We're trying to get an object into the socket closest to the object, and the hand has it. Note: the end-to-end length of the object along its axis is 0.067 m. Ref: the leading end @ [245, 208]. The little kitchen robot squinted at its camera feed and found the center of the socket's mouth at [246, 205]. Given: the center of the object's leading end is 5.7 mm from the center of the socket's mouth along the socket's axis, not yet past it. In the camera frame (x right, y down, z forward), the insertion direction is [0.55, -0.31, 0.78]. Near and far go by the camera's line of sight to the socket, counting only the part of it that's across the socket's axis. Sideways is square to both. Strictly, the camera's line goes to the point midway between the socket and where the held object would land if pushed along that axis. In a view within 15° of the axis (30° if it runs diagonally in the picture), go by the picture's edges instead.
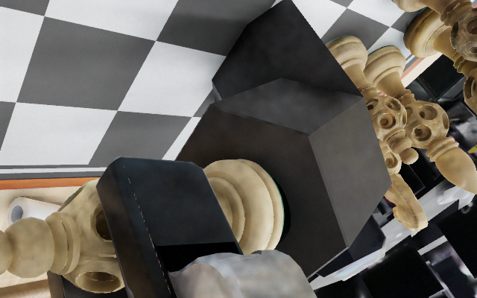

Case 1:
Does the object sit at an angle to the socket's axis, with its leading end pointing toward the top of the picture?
No
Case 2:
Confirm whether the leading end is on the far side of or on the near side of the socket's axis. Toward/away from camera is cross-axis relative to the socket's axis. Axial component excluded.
Near side
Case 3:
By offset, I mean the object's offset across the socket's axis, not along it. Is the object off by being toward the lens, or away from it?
Toward the lens, 4 mm.
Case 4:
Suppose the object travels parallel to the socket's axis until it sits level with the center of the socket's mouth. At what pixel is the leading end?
[255, 200]
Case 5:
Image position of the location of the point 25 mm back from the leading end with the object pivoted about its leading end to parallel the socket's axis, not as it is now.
[187, 255]
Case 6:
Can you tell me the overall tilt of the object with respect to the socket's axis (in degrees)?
19
